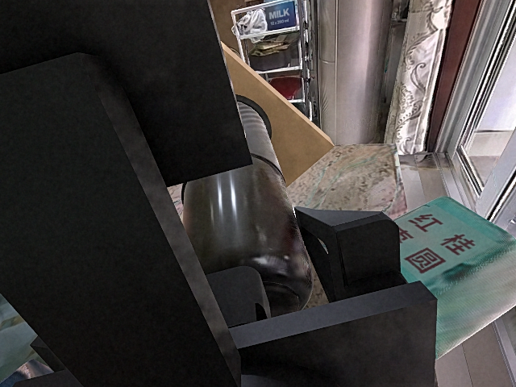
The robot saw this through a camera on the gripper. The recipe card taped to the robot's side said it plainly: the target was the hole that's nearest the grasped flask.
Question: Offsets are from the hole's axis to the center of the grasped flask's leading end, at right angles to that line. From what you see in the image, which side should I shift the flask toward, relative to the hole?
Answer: The right
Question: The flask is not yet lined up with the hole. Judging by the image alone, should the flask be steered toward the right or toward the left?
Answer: Toward the right
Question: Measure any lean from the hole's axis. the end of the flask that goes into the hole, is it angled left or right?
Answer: left
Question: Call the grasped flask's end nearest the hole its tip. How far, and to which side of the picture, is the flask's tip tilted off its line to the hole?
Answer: 4° to the left
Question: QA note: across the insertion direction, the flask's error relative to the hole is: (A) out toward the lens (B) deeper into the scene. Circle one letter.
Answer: A
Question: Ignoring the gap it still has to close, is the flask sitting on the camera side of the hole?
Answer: Yes
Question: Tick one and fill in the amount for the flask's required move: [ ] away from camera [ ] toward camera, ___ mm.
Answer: Away from camera, 12.6 mm
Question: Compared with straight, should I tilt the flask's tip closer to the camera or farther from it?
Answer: Closer to the camera.
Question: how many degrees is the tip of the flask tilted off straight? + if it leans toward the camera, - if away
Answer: -4°
